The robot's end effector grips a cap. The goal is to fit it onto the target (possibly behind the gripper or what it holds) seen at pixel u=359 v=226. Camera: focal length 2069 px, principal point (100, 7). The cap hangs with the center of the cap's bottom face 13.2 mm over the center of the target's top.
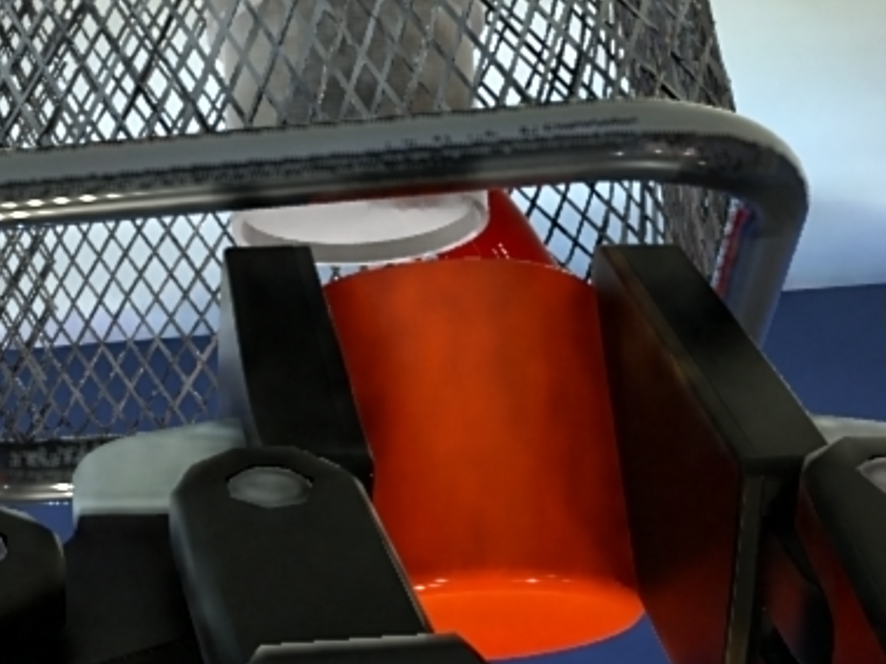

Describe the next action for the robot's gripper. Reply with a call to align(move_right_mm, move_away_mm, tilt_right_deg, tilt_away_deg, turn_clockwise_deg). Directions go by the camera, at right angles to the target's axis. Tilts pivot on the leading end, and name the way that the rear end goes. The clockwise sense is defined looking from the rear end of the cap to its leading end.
align(-6.1, 13.4, -1, 4, 0)
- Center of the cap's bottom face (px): (437, 318)
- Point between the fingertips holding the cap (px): (443, 363)
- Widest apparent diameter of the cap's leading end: 330 px
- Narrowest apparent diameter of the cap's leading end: 115 px
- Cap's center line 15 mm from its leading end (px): (457, 497)
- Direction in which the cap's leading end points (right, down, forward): [-0.02, -0.87, 0.49]
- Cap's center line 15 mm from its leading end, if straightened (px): (454, 500)
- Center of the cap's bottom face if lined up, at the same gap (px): (369, 366)
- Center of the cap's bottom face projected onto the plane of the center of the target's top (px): (424, 170)
